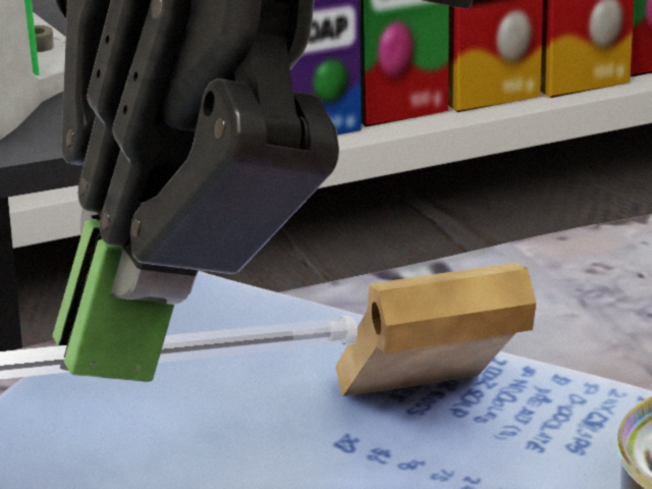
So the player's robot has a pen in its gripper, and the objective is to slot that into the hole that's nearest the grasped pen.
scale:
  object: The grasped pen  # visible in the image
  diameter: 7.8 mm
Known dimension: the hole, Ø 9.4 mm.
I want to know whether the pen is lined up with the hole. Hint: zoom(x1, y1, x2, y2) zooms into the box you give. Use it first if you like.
zoom(240, 210, 450, 420)
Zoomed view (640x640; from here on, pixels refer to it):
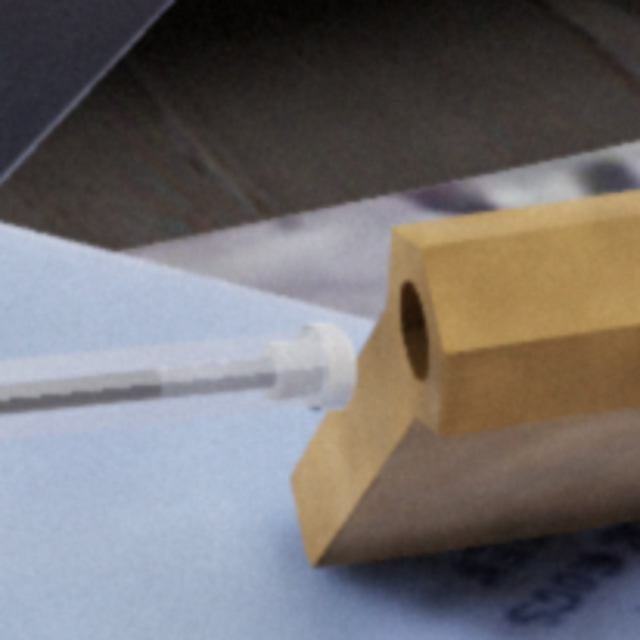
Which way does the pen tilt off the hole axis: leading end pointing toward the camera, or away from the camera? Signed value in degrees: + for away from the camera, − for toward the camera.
10
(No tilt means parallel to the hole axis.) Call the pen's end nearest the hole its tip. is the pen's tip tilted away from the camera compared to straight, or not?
yes
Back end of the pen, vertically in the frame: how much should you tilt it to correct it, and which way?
3°, down
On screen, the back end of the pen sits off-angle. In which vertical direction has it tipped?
Up
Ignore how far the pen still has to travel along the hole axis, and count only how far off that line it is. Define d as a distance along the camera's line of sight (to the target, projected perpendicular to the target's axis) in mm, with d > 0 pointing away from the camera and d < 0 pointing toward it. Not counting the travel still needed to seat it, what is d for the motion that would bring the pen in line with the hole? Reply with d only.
5
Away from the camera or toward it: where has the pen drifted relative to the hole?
Toward it
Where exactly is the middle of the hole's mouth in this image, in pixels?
(414,330)
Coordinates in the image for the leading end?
(342,365)
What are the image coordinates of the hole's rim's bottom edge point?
(422,383)
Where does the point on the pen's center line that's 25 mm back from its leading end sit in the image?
(82,391)
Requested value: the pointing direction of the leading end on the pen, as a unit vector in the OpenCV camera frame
[0.92, -0.08, 0.38]
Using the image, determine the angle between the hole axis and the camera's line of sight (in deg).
76°
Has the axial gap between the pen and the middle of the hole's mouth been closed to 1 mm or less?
no
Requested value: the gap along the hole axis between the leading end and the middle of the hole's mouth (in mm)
8 mm
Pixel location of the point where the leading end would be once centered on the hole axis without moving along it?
(325,344)
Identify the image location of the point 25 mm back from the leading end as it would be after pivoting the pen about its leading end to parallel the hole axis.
(70,406)
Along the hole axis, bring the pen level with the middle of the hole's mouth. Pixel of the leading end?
(432,351)
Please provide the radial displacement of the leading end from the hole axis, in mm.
6 mm
